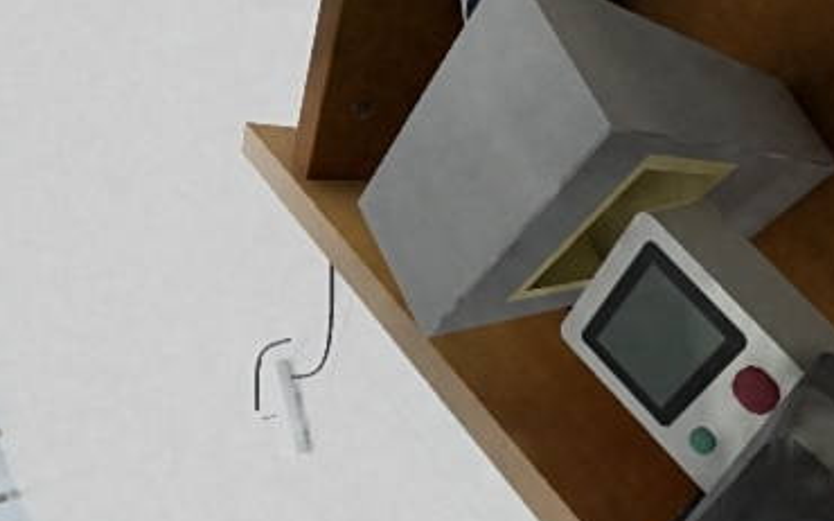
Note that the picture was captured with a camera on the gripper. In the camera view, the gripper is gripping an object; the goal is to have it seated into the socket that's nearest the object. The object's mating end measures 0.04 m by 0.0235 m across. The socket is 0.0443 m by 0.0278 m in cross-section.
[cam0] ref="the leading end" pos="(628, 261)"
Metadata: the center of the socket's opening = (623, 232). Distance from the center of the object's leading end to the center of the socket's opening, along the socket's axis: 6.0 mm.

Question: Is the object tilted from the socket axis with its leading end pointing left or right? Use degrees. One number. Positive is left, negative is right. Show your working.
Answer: Leading end at (628, 261)
30 mm back along its center line: (718, 354)
If it were straight, that would be at (693, 373)
The difference has a component of 30.5 px right
At about 4.49 px/mm, that's 30.5 / 4.49 = 6.8 mm
Its rear end leans asin(6.8 / 30) = 13° that way, so its leading end points left
Answer: 13
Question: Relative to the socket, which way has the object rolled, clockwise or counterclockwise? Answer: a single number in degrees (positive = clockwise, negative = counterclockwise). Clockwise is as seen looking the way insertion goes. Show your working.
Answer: Across its leading end, its midline runs from (591, 314) to (672, 199)
Matched to the socket, that would run from (589, 315) to (674, 199)
So it's rolled about 2° counterclockwise
Answer: -2
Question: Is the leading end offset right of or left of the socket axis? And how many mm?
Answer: left, 2.4 mm
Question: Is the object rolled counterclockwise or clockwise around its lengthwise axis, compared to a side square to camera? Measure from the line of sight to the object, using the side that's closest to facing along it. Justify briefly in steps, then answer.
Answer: Across its leading end, its midline runs from (591, 314) to (672, 199)
Square to the camera, that would run from (565, 320) to (690, 205)
So it's rolled about 36° counterclockwise
Answer: counterclockwise
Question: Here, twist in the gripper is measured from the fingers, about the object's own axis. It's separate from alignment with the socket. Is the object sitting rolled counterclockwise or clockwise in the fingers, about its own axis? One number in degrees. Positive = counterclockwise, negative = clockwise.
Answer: 8
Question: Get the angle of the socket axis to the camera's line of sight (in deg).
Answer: 70°
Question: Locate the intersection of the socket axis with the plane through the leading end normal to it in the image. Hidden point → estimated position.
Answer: (636, 253)
